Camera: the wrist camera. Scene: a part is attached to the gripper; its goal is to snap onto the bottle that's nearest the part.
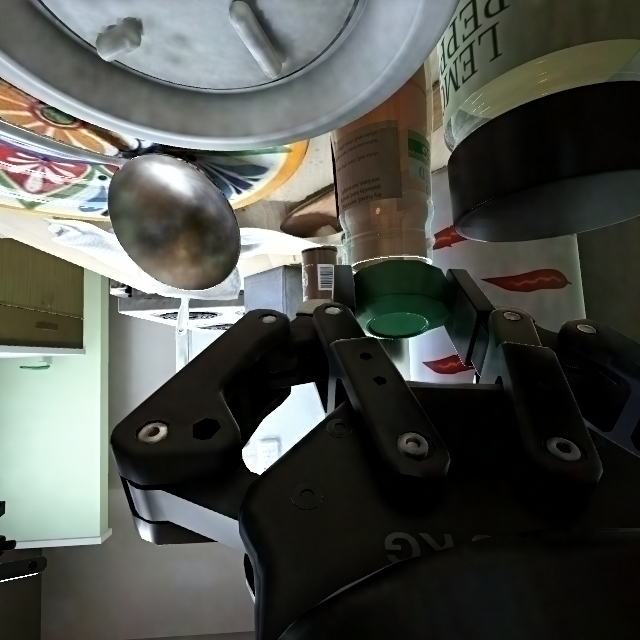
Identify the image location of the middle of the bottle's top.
(389, 266)
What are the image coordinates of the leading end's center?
(395, 287)
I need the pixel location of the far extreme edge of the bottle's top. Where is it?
(390, 274)
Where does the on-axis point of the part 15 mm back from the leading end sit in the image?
(397, 320)
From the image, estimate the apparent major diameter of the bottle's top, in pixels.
87 px
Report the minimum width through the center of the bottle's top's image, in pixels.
18 px
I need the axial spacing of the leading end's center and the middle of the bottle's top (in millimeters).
9 mm
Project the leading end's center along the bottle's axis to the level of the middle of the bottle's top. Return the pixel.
(394, 266)
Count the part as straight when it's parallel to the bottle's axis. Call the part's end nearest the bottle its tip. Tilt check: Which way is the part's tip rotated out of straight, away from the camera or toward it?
The tip is rotated 21° away from the camera.
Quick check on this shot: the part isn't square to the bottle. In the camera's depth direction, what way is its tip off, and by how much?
Away from the camera, 21°
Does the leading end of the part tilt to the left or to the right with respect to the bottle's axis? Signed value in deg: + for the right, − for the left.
0
